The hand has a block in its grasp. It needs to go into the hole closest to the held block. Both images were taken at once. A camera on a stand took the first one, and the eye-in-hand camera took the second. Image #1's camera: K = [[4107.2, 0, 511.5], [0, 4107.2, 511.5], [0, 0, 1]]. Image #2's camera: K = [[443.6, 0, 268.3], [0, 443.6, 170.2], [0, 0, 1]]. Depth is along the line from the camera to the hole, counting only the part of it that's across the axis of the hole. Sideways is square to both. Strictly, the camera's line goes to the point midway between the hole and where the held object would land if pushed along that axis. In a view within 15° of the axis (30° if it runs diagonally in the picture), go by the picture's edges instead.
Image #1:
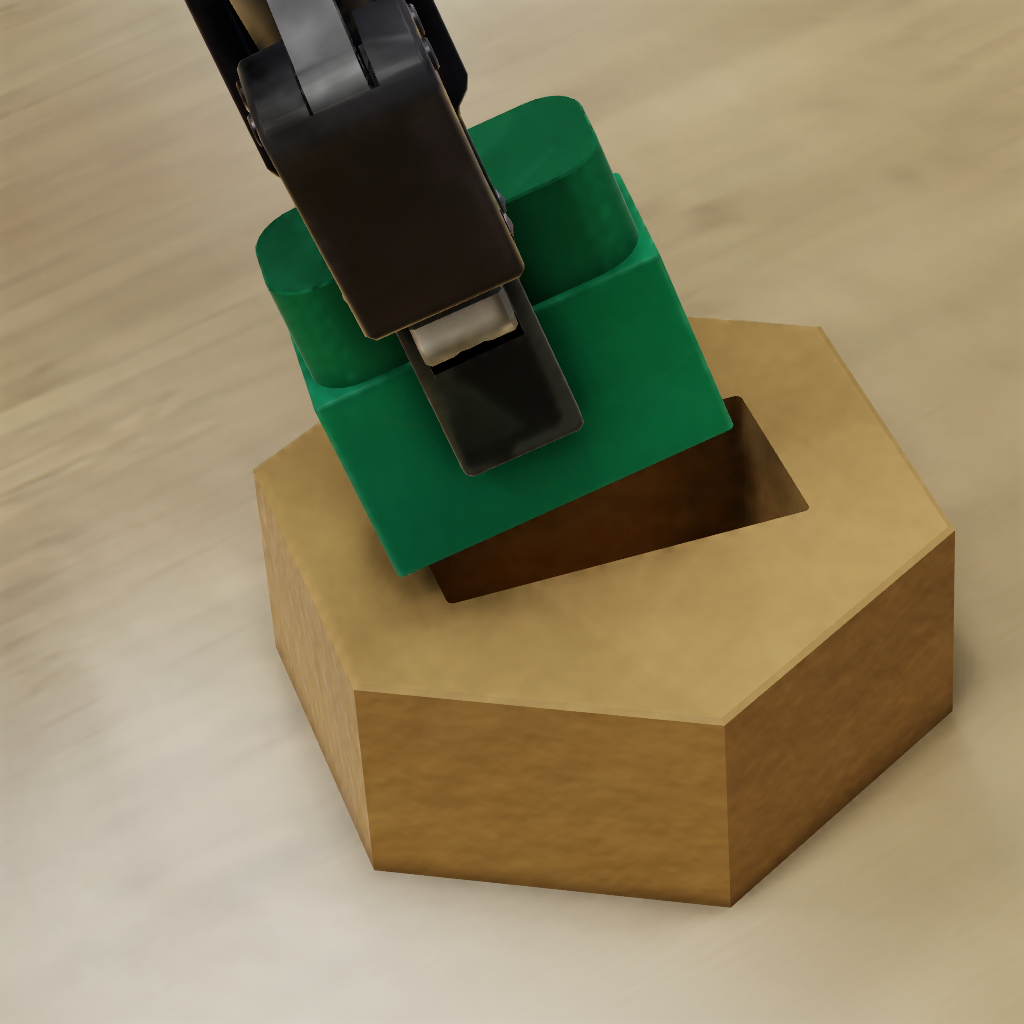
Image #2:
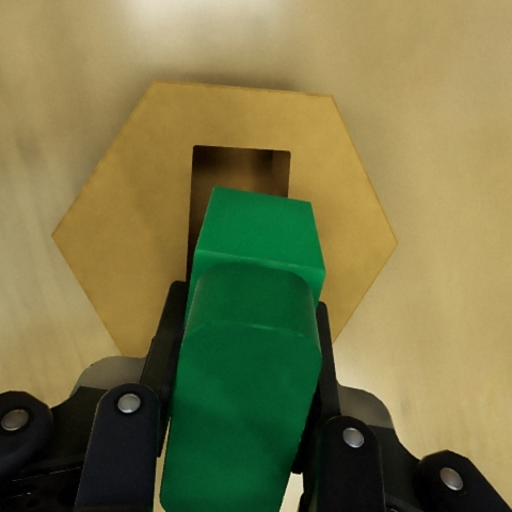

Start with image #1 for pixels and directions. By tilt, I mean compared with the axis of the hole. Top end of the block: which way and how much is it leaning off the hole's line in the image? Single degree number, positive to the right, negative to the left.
-18°
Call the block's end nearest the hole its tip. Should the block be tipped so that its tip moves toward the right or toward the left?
Its tip should move toward the left.
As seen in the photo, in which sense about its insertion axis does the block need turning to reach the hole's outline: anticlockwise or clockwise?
anticlockwise
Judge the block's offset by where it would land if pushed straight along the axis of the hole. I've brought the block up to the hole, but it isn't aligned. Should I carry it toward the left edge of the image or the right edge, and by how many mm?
The right edge, 8 mm
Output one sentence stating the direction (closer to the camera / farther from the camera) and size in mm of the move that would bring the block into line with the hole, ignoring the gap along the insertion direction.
Move it 5 mm farther from the camera.
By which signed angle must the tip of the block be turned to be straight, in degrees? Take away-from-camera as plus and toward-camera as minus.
+4°
